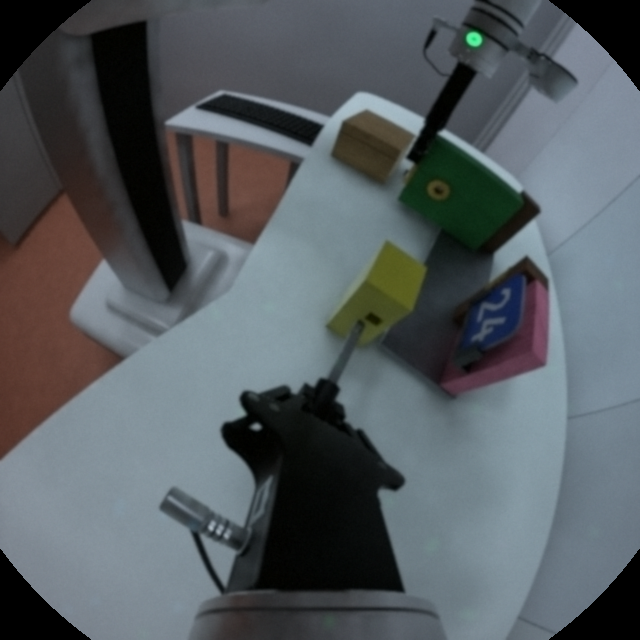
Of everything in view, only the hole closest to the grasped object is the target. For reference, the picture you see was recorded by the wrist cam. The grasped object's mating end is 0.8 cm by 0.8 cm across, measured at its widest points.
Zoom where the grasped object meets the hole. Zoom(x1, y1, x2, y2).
zoom(300, 290, 400, 390)
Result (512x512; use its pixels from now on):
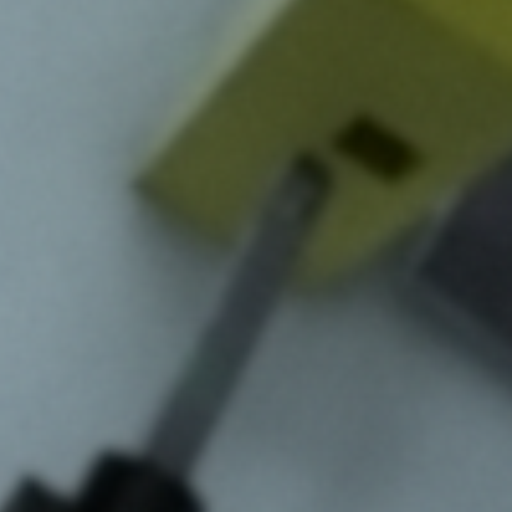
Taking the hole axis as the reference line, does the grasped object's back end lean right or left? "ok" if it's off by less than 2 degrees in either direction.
ok
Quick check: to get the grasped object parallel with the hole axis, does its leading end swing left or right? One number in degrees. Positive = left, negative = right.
-0.4
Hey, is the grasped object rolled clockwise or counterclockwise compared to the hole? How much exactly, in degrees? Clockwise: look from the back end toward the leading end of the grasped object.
Hard to tell from this view: somewhere between 26.0 degrees clockwise and 18.0 degrees counterclockwise. A closer look or another angle would help.
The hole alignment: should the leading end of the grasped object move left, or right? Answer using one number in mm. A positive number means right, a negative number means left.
9
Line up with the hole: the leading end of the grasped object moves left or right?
Right
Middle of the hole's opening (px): (378, 151)
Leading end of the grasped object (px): (312, 162)
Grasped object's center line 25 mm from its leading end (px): (247, 292)
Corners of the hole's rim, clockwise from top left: (325, 144), (362, 111), (433, 158), (394, 188)
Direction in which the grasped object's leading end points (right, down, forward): [0.45, -0.75, 0.48]
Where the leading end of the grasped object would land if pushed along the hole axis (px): (330, 126)
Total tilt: 1.6 degrees
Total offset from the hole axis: 9 mm
